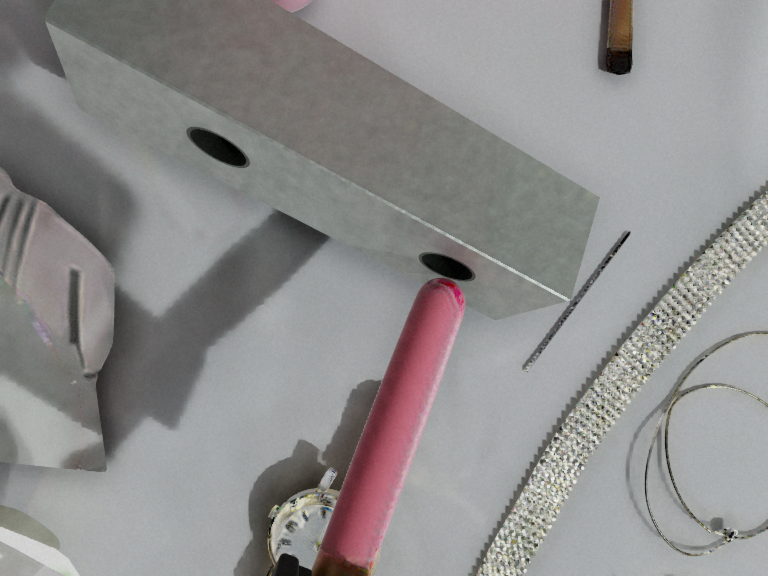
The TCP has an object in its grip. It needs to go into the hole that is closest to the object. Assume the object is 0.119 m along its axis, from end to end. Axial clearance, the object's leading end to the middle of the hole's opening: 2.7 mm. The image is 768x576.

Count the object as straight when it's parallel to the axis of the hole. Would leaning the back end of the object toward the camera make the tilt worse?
Yes
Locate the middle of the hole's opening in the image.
[446, 267]
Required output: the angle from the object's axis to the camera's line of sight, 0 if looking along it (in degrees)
67.0
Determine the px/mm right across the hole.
3.9
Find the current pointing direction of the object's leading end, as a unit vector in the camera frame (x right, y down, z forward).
[0.36, -0.87, 0.34]
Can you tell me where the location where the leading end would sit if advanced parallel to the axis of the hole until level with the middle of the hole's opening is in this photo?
[451, 271]
